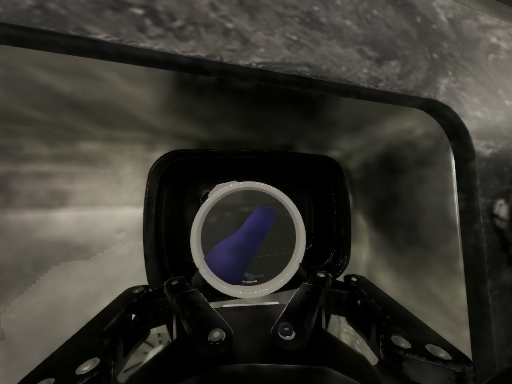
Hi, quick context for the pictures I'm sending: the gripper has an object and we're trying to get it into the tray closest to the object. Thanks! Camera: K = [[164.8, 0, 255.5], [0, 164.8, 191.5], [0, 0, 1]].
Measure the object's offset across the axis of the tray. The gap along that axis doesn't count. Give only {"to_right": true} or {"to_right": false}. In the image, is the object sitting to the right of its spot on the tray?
{"to_right": false}
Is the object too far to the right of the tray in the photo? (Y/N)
N
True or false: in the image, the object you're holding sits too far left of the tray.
True
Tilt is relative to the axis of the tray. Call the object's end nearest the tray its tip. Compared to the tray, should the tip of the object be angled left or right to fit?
Left.
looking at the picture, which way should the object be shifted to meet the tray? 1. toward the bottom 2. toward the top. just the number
2
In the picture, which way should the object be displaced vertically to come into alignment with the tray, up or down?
Up
